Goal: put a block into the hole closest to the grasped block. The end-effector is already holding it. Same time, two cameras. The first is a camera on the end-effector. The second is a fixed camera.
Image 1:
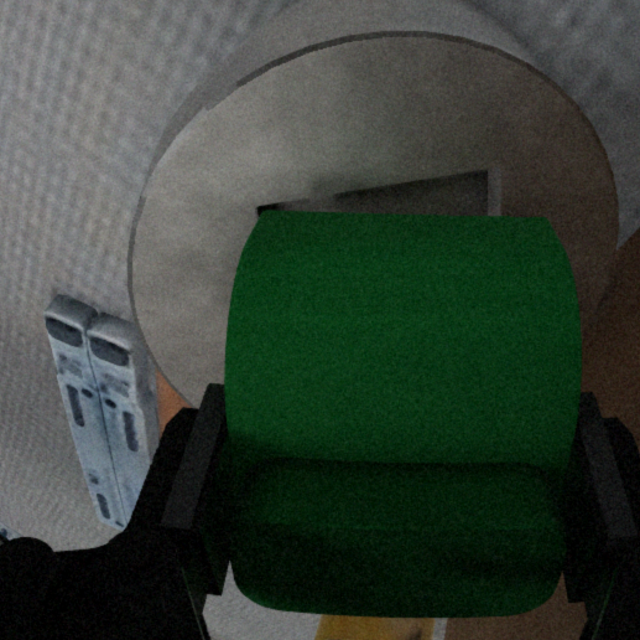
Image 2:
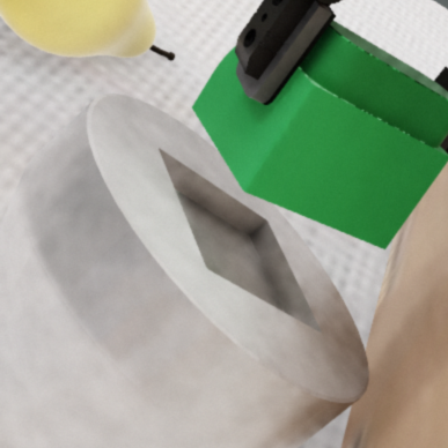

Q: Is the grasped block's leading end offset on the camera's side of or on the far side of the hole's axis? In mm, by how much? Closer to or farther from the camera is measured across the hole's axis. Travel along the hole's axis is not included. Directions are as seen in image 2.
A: Far side, 2.3 mm

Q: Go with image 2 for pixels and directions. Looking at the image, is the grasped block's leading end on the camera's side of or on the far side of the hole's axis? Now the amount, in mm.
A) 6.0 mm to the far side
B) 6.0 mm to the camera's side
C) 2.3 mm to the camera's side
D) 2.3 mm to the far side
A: D

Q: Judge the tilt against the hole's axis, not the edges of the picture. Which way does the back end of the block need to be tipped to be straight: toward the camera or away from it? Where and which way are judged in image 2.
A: The back end needs to be tipped away from the camera.

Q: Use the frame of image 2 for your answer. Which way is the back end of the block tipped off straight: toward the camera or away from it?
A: The back end is tipped toward the camera.

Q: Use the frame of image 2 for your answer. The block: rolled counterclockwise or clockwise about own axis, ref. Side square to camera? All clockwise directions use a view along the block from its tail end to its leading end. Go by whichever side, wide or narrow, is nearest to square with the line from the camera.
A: Counterclockwise

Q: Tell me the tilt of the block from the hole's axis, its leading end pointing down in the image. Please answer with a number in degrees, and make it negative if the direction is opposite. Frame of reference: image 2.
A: 15

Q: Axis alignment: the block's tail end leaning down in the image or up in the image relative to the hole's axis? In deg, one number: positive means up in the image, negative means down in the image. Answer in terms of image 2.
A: 15

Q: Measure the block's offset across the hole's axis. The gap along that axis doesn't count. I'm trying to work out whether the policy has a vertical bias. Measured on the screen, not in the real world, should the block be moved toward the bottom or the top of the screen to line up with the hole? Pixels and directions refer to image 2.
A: Bottom

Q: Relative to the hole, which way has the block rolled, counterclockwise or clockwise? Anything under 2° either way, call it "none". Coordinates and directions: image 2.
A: Clockwise
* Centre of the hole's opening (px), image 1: [390, 290]
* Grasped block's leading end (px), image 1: [401, 339]
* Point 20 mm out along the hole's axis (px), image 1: [407, 335]
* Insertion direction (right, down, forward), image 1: [-0.20, -0.40, 0.89]
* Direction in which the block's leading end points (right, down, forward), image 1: [0.03, -0.29, 0.96]
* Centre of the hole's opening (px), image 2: [241, 241]
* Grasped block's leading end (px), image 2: [287, 177]
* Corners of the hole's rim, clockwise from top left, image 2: [157, 147], [267, 220], [322, 333], [206, 268]
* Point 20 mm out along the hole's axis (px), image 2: [281, 206]
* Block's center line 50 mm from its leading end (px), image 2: [365, 59]
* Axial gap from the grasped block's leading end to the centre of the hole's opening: 28.0 mm
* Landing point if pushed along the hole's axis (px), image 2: [230, 227]
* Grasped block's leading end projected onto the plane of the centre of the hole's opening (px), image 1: [377, 273]
